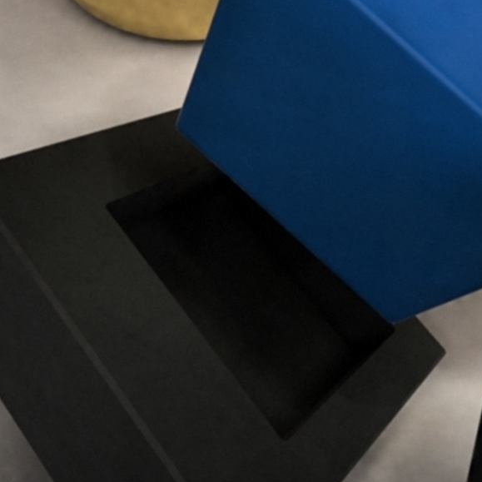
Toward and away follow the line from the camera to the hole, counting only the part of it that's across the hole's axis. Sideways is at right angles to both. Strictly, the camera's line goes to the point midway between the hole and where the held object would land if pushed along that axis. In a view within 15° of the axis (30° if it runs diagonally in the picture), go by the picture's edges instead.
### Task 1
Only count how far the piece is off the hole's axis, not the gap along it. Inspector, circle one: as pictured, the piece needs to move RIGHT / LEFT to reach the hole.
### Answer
Right

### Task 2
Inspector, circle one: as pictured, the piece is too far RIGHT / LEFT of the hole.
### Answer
Left

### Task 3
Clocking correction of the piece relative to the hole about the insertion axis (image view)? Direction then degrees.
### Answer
CW 13.9 deg

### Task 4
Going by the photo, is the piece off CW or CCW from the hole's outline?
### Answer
It's off 13.9° CCW.

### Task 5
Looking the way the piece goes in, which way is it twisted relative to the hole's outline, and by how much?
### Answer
Counterclockwise, 13.9°

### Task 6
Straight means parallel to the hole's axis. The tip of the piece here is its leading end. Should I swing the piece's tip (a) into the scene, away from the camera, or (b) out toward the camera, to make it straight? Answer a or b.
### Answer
b

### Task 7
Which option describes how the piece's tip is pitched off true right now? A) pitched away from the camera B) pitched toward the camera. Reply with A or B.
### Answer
A

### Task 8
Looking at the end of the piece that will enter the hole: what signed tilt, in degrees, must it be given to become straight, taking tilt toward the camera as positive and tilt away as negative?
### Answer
1.5°

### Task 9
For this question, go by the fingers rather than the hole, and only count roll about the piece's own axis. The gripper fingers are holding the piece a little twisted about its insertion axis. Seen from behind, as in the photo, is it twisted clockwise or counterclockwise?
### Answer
Counterclockwise
